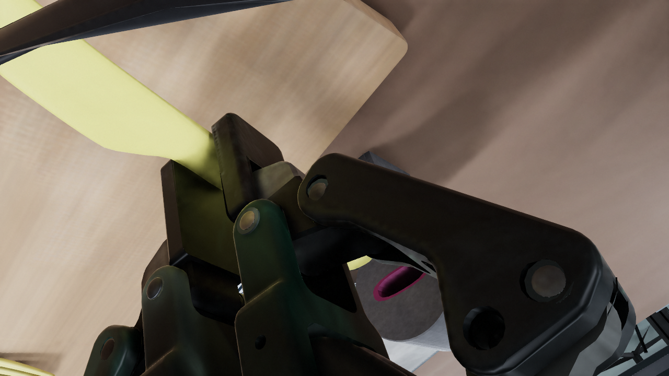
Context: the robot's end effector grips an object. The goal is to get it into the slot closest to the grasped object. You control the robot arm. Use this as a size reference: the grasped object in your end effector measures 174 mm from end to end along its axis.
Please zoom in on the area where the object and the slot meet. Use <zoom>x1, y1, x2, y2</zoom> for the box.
<zoom>320, 210, 440, 330</zoom>
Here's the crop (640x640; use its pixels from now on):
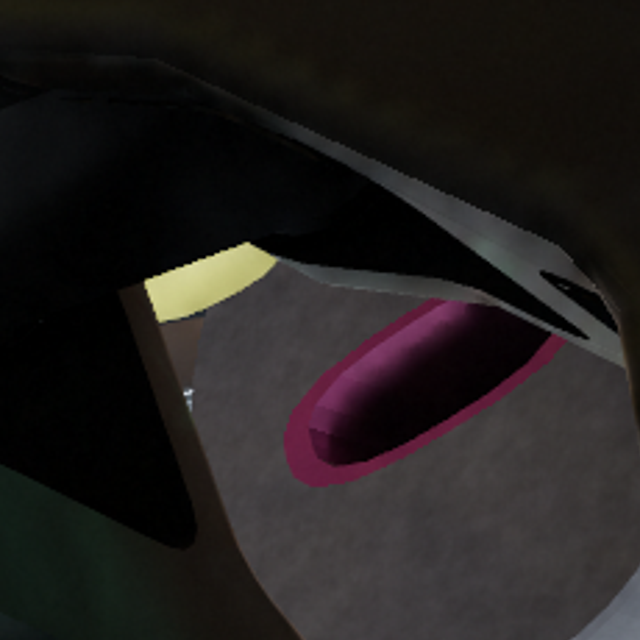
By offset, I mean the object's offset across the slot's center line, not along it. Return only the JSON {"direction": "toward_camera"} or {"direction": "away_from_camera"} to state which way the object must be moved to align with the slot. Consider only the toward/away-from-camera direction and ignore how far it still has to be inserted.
{"direction": "toward_camera"}
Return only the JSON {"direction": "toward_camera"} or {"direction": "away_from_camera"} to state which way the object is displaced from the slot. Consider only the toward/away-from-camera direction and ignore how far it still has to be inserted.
{"direction": "away_from_camera"}
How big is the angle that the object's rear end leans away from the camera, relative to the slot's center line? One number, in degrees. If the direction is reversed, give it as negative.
-6
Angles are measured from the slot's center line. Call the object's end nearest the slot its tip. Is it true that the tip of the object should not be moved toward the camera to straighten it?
No
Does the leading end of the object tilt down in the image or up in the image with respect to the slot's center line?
down
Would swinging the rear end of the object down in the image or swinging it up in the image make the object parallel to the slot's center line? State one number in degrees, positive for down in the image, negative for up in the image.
10
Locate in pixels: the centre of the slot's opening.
(431,369)
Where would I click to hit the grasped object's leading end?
(227,283)
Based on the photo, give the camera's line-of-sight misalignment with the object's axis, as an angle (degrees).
38 degrees
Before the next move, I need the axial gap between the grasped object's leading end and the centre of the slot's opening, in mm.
22.2 mm
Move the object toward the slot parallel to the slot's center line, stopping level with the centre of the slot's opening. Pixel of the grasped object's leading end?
(403,345)
